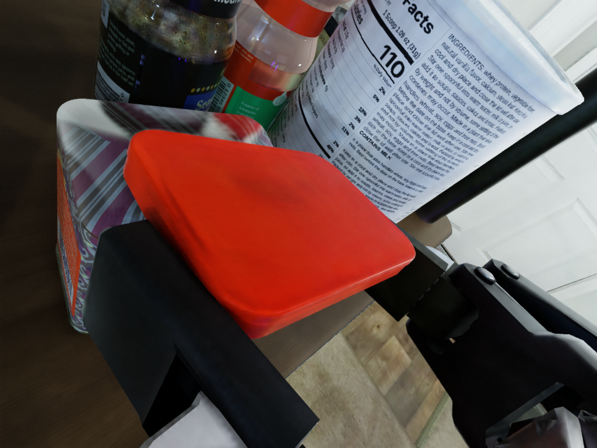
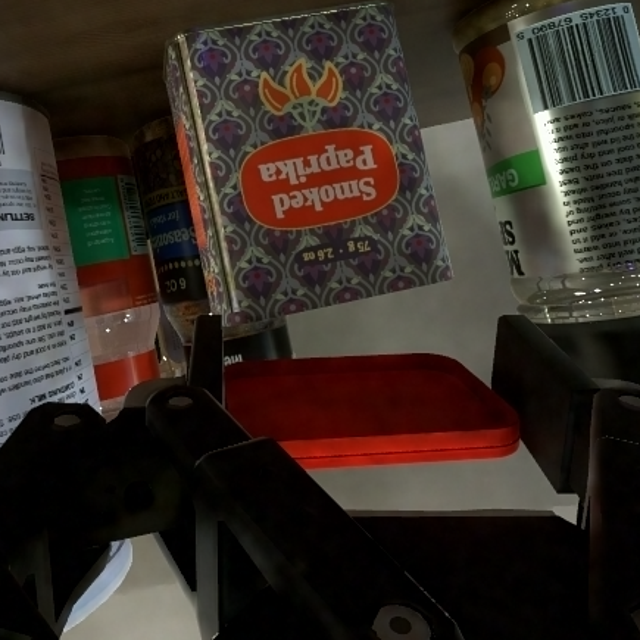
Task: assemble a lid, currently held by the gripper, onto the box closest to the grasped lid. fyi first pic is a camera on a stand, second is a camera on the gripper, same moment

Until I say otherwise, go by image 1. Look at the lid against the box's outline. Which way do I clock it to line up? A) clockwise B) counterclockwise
A
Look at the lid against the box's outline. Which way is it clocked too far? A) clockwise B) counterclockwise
B
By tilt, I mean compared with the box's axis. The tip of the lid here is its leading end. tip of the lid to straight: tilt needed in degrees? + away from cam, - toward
+17°
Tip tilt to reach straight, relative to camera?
17° away from the camera.
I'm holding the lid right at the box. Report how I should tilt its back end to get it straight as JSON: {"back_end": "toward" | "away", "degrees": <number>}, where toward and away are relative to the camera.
{"back_end": "toward", "degrees": 17}
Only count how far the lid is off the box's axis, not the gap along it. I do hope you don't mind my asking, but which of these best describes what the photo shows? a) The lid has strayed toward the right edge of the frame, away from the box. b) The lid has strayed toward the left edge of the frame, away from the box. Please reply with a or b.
a
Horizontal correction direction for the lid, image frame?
left
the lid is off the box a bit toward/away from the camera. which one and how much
toward, 17.7 mm
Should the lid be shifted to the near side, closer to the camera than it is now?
No
